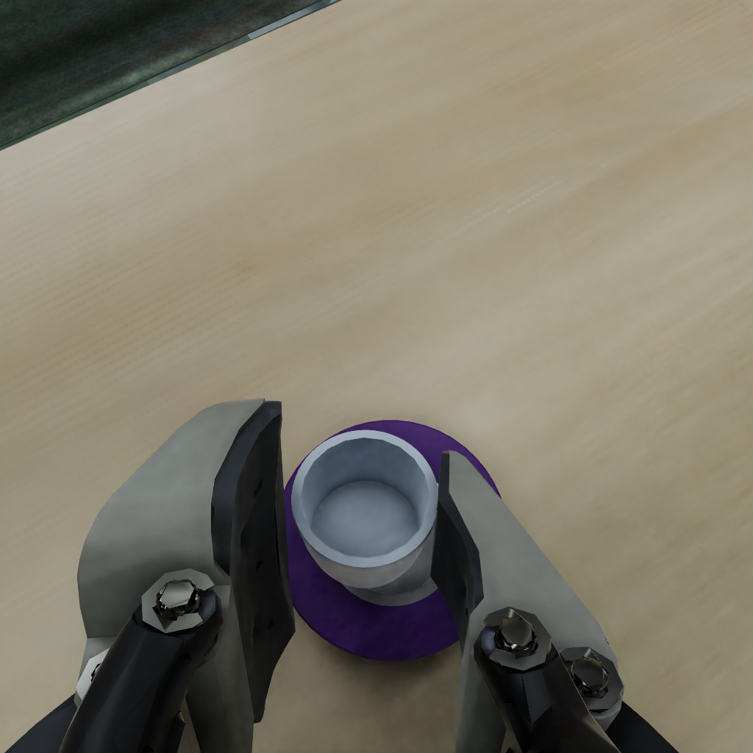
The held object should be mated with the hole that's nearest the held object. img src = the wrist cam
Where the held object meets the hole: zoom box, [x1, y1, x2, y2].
[220, 410, 540, 730]
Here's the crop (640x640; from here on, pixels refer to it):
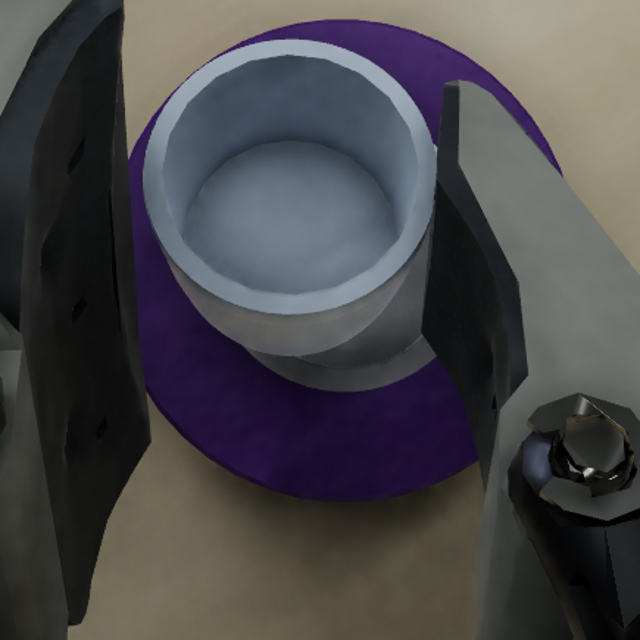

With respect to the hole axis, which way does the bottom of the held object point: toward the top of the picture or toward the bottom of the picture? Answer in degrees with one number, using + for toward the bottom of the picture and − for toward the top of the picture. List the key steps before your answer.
Bottom at (291, 248)
20 mm back along its center line: (290, 179)
If it were straight, that would be at (290, 224)
The difference has a component of 46.4 px toward the top of the picture
At about 10.1 px/mm, that's 46.4 / 10.1 = 4.6 mm
Its rear end leans asin(4.6 / 20) = 13° that way, so its bottom points toward the bottom of the picture
Answer: 13

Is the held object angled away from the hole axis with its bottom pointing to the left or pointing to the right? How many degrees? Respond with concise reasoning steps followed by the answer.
Bottom at (291, 248)
20 mm back along its center line: (290, 179)
If it were straight, that would be at (290, 224)
The difference has a component of 0.1 px to the left
At about 10.0 px/mm, that's 0.1 / 10.0 = 0.0 mm
Its rear end leans asin(0.0 / 20) = 0° that way
Answer: 0 deg

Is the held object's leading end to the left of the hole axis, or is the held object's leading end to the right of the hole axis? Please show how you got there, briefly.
Bottom at (291, 248), hole at (343, 245)
Gap along the axis ≈ 11.3 mm
Pushed straight in, it lands at (291, 258)
Its miss has a component of 52.7 px to the left
Scale that way ≈ 8.19 px/mm
Offset = 52.7 / 8.19 = 6.4 mm
Answer: Left

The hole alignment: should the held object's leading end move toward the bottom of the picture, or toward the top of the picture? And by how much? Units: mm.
1.6 mm up

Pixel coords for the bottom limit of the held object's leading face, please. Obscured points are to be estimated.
(290, 359)

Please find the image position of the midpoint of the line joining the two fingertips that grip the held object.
(294, 93)
